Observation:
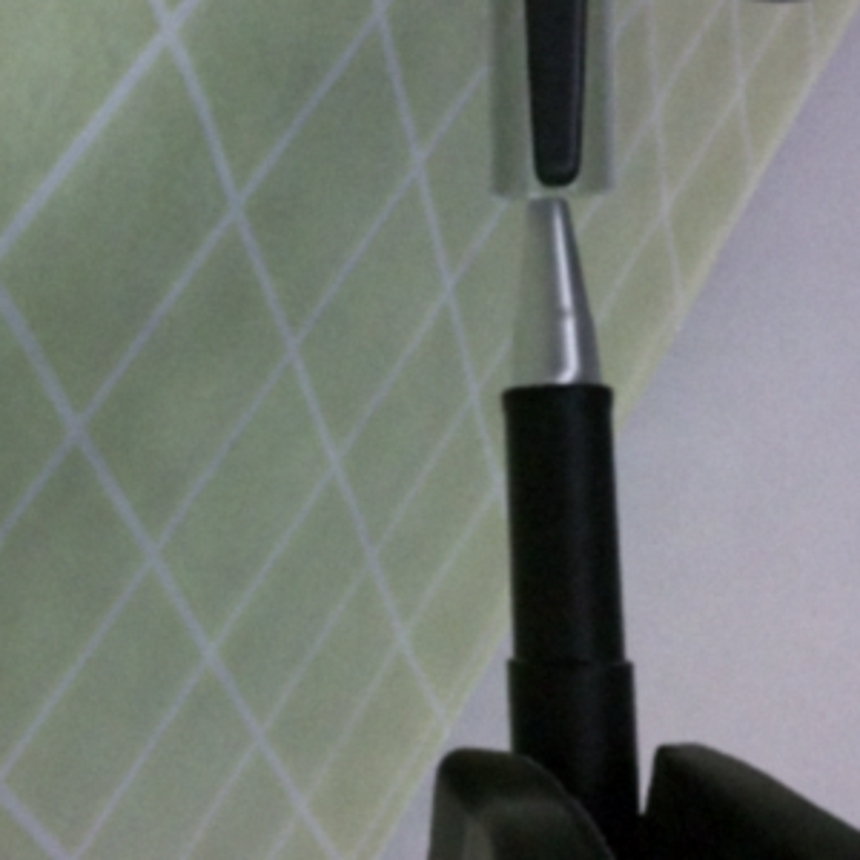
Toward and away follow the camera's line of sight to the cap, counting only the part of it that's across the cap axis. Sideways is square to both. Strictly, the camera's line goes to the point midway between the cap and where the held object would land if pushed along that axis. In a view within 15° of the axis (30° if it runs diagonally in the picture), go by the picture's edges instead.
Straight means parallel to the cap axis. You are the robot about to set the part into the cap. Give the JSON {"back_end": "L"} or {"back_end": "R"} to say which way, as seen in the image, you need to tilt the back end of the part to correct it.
{"back_end": "L"}
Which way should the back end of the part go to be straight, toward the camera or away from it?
Away from the camera, by 9°.
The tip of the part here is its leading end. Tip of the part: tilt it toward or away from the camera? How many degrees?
Toward, 9°
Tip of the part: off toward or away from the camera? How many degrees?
Away, 9°
